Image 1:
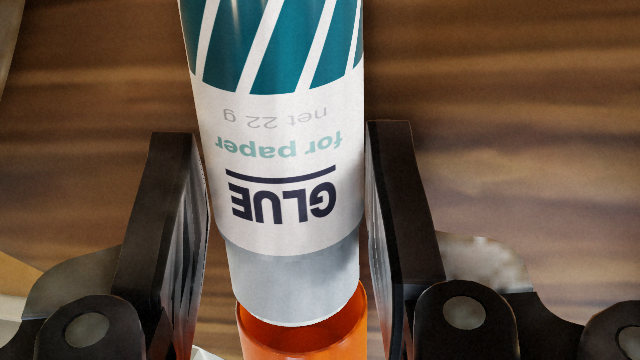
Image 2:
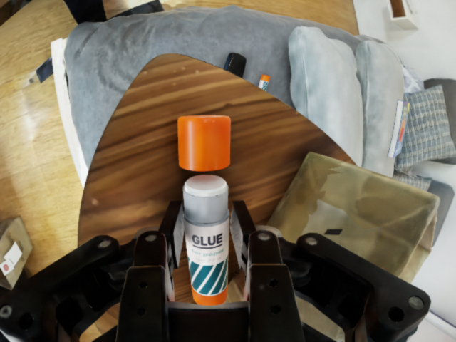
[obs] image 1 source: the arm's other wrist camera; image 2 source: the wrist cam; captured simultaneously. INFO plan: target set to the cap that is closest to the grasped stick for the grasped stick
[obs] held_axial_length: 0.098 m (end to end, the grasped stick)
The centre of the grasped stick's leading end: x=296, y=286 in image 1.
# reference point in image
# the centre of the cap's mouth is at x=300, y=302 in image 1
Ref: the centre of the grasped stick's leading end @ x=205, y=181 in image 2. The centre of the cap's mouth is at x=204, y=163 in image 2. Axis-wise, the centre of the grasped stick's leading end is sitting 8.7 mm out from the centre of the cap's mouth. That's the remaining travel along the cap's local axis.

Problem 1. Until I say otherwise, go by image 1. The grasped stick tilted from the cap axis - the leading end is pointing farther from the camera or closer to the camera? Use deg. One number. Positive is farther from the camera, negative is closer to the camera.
-3
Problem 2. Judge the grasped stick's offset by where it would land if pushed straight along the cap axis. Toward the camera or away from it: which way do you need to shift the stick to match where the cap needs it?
Away
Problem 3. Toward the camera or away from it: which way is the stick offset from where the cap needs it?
Toward
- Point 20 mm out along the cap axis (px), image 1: x=294, y=230
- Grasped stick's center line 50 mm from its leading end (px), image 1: x=274, y=47
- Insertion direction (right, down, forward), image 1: [0.05, 0.78, 0.62]
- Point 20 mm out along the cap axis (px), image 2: x=205, y=197
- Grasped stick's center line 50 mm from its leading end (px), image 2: x=207, y=252
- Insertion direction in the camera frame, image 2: [0.01, -0.95, -0.30]
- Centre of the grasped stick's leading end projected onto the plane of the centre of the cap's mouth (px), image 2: x=205, y=165
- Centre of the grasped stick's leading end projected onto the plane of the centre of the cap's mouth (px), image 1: x=299, y=316
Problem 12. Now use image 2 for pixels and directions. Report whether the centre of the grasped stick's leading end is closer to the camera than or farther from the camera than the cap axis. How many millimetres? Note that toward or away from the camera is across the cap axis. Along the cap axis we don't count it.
Closer, 3.7 mm
